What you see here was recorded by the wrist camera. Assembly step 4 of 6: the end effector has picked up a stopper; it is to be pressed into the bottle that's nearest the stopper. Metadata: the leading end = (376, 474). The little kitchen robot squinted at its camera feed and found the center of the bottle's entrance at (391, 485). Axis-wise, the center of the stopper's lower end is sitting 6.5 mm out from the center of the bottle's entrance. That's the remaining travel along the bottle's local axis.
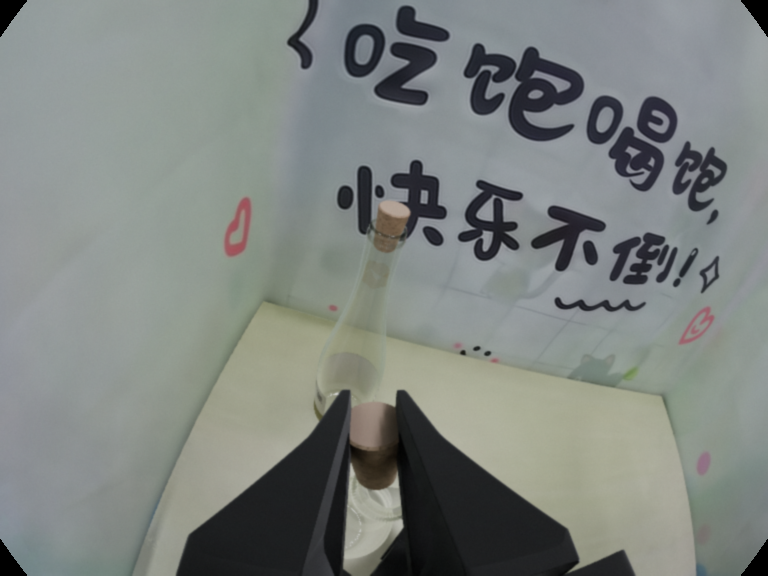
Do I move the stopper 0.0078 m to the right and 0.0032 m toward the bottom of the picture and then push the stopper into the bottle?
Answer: No. Tilt the stopper's tail end 13° to the right and 19° toward the bottom of the picture, pivoting on its leading end. Then make that move, and push it straight in.
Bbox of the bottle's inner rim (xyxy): [366, 462, 415, 509]
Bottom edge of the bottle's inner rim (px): (391, 509)
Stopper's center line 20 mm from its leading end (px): (374, 446)
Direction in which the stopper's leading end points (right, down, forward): [0.01, 0.91, 0.41]
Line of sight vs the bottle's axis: 18°
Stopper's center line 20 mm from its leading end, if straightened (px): (387, 461)
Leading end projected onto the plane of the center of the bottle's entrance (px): (373, 477)
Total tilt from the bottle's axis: 23°
